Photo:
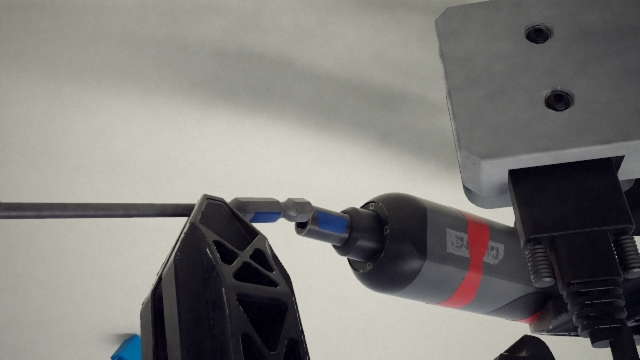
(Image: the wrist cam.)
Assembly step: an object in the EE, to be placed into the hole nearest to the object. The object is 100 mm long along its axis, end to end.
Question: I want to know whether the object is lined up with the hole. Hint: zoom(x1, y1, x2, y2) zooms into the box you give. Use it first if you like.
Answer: zoom(240, 120, 390, 270)
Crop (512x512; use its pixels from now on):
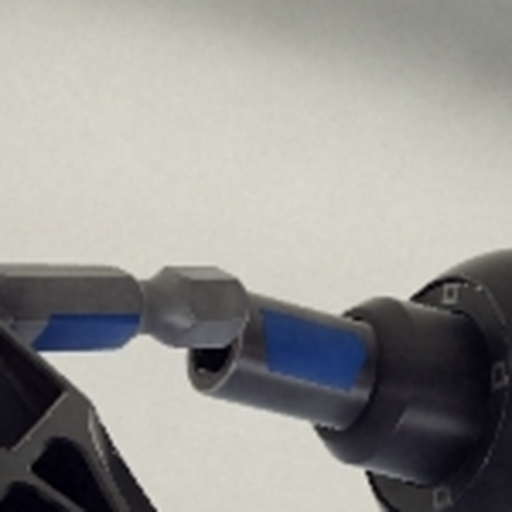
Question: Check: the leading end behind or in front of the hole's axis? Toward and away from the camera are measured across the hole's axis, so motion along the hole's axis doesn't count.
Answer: In front
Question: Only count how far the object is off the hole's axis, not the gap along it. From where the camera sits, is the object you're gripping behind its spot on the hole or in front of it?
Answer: In front
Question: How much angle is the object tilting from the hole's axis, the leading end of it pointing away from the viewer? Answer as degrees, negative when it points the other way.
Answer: 15
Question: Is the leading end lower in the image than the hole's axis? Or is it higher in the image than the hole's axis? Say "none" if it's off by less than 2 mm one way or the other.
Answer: Higher
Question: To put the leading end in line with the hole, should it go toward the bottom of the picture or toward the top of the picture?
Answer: Down
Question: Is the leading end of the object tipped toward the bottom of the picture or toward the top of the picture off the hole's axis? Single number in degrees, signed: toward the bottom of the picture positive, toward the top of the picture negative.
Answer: -12
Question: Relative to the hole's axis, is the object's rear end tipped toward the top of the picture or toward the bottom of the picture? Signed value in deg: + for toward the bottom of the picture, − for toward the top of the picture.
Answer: 12
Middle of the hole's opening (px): (213, 339)
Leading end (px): (228, 306)
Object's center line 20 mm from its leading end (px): (44, 307)
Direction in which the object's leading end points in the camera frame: [0.73, 0.03, 0.68]
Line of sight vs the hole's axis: 62°
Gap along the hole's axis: 3.7 mm
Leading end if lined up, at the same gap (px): (178, 330)
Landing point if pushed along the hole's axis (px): (264, 316)
